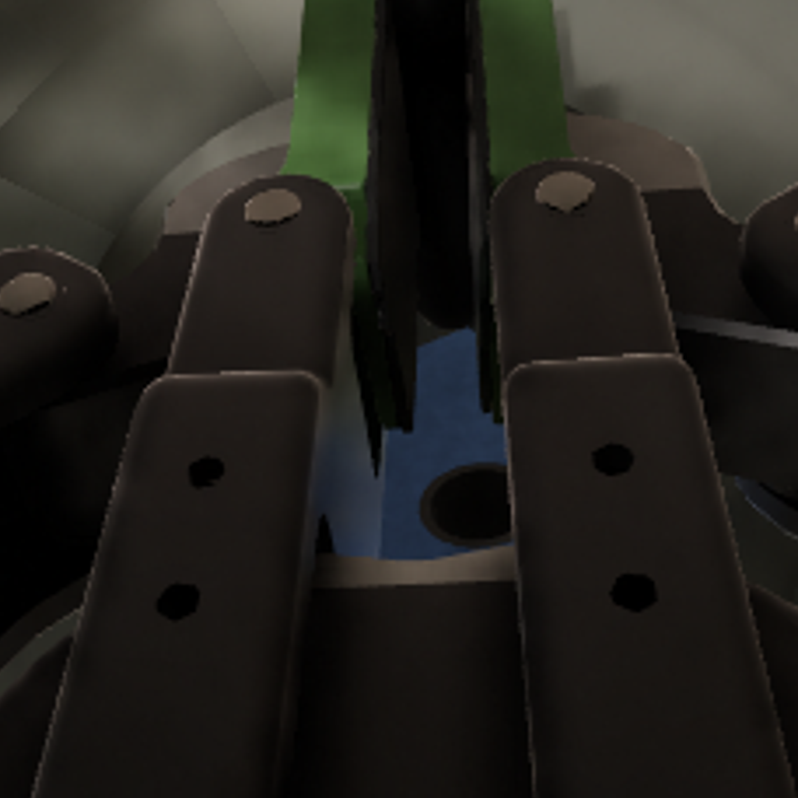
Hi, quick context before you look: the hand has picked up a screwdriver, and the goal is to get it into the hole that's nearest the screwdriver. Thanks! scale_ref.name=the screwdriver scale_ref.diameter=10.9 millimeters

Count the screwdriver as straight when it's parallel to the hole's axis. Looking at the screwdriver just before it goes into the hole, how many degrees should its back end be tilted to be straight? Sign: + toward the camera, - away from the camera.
+15°
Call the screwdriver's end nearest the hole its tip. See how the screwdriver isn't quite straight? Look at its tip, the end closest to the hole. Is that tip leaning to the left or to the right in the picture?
Left
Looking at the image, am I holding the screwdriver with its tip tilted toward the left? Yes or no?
Yes
